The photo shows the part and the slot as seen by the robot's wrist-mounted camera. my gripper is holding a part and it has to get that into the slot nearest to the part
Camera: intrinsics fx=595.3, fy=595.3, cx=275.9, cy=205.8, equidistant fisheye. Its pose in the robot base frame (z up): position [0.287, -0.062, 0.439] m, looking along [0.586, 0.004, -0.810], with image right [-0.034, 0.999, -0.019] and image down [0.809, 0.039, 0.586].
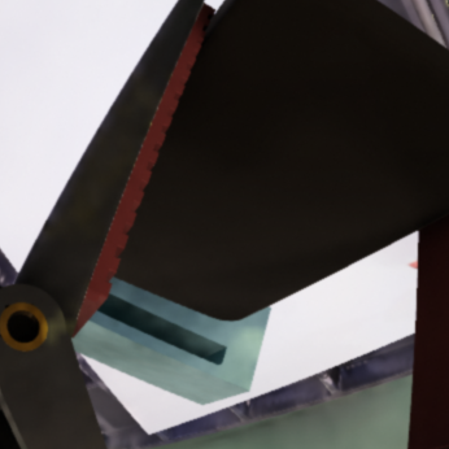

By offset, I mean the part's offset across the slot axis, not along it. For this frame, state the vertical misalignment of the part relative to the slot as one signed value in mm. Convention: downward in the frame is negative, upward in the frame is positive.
+9 mm

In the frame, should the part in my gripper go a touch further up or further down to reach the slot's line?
down

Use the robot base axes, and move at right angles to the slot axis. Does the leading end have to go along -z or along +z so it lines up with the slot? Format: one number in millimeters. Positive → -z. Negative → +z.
-6

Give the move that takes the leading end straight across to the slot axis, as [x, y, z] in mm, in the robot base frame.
[7.5, 7.9, 5.7]

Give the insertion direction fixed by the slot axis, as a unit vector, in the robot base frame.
[0.79, -0.49, -0.37]

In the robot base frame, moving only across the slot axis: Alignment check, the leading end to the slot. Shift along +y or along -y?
+y

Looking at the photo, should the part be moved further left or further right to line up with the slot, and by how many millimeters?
Further right, 9 mm

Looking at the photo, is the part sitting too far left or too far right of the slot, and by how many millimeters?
Too far left, 9 mm

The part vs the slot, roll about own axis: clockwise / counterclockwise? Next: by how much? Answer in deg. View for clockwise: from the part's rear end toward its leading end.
3.1° counterclockwise

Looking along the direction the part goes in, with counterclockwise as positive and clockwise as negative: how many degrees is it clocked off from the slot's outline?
3.1°

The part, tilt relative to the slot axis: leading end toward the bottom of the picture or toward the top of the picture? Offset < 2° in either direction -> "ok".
ok

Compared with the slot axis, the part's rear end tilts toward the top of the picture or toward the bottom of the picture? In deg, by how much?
1.5° down
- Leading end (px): (151, 283)
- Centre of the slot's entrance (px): (149, 323)
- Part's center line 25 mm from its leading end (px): (174, 264)
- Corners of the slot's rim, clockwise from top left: (75, 276), (227, 347), (221, 366), (66, 296)
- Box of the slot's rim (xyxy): [66, 276, 227, 366]
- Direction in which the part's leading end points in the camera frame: [-0.50, 0.38, 0.78]
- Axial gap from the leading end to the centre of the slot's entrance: 26 mm
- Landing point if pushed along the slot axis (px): (132, 300)
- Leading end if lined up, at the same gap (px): (170, 308)
